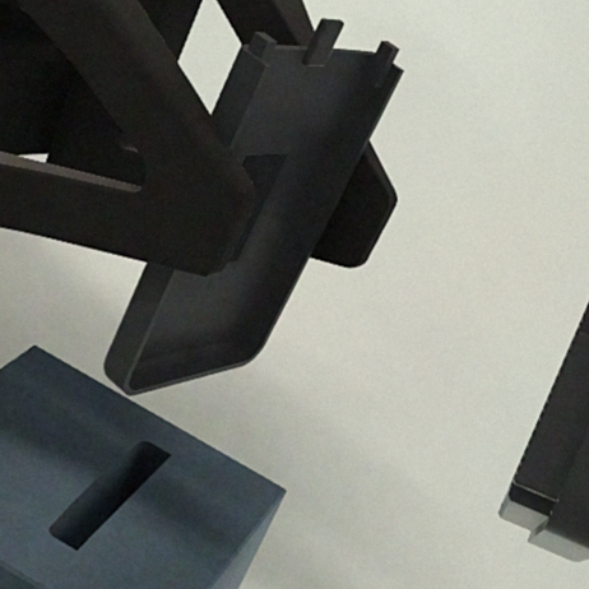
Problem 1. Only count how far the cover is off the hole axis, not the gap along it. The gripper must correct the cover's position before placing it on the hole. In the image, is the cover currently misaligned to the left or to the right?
To the right
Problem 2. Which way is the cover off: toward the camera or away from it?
Toward the camera, 1 mm.
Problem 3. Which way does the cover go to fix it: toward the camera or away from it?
Away from the camera, 1 mm.
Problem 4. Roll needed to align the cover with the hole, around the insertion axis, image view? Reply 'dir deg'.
ccw 17
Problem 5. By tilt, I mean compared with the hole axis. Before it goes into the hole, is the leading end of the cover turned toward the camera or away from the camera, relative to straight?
toward
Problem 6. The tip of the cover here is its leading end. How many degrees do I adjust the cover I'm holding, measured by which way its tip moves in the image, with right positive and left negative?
3°
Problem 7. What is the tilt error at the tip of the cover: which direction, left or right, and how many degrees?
Left, 3°
